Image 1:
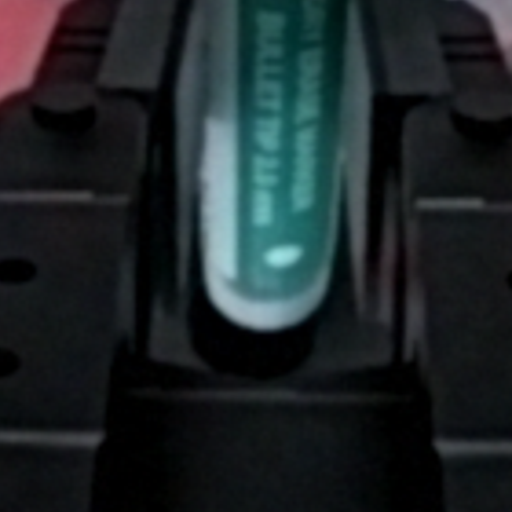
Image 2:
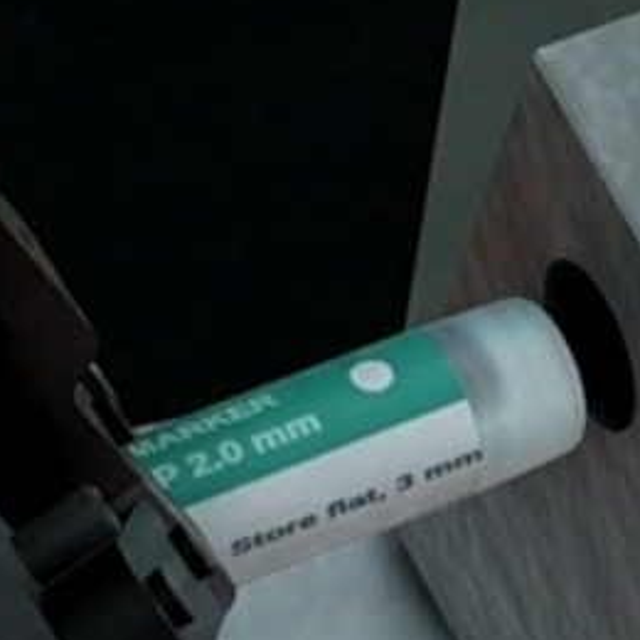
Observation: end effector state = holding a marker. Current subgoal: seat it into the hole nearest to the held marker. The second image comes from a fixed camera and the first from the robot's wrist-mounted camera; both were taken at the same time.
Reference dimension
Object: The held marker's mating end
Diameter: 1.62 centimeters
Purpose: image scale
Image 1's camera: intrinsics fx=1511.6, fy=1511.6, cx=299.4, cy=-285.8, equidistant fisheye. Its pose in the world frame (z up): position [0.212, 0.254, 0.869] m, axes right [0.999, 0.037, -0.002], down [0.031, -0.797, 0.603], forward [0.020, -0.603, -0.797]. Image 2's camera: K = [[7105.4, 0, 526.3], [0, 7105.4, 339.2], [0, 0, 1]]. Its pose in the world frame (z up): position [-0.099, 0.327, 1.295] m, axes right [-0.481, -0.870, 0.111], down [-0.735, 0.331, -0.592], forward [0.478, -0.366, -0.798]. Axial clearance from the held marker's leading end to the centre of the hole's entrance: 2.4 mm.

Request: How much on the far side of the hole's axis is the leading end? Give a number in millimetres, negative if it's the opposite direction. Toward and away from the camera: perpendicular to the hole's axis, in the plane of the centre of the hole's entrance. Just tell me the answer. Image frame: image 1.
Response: +4.7

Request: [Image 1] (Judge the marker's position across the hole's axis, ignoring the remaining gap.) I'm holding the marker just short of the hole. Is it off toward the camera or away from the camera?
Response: It's off away from the camera.

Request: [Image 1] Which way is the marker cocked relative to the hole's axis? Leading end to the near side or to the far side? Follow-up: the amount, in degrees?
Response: 0.4° to the near side

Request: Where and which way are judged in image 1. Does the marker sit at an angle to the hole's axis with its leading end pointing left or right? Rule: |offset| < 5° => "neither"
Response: neither
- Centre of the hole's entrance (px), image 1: (251, 322)
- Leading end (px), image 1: (266, 282)
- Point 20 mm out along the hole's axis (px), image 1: (253, 239)
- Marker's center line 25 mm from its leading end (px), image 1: (270, 171)
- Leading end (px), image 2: (551, 369)
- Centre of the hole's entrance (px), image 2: (589, 345)
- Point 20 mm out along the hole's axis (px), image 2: (400, 417)
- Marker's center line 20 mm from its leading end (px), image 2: (363, 443)
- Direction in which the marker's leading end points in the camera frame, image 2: [0.87, -0.34, 0.36]
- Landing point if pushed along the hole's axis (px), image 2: (574, 361)
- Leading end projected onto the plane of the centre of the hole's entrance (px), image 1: (266, 292)
